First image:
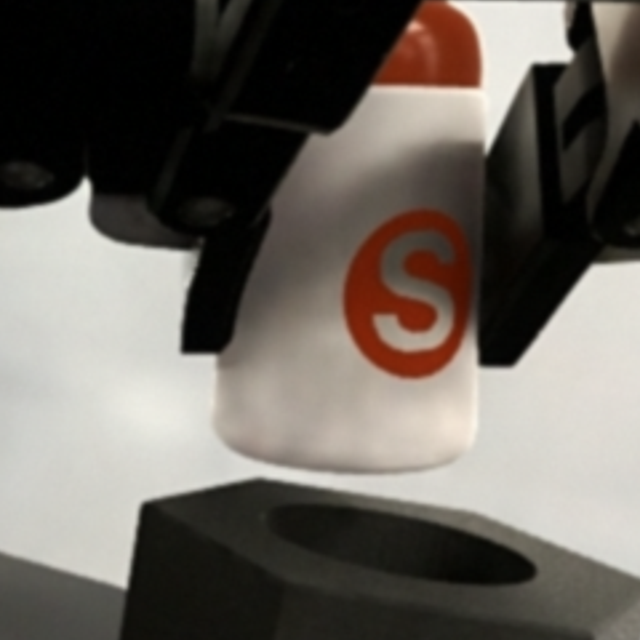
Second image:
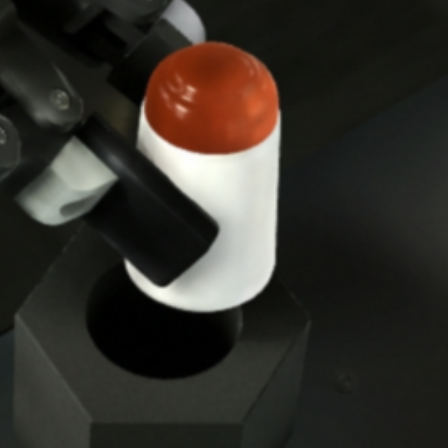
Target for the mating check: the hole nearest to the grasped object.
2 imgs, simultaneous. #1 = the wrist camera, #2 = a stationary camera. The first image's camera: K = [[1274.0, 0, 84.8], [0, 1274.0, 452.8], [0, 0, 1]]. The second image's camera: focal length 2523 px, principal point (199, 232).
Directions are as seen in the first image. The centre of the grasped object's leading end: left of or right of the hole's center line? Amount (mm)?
9.6 mm left
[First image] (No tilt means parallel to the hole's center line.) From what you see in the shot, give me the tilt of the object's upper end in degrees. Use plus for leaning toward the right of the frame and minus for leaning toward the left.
-7°
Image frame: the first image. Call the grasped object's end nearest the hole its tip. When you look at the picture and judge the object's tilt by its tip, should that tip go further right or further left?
The tip should go further left.
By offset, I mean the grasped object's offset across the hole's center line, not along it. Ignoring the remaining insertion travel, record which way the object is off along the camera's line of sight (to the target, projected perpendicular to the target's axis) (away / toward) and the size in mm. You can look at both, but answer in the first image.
Away, 1.8 mm
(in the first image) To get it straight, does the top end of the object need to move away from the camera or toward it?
Away
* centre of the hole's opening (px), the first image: (396, 541)
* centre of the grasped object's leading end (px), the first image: (339, 447)
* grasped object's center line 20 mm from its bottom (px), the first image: (348, 298)
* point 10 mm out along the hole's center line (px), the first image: (410, 468)
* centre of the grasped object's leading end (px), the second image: (198, 265)
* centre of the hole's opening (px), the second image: (163, 315)
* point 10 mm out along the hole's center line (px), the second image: (166, 288)
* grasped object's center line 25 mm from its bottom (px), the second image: (205, 183)
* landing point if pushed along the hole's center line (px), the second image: (195, 293)
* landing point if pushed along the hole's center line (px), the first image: (324, 524)
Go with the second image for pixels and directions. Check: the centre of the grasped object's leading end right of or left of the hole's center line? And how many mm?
6.8 mm right
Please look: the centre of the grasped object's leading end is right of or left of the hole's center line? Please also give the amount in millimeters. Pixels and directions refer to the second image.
6.8 mm right
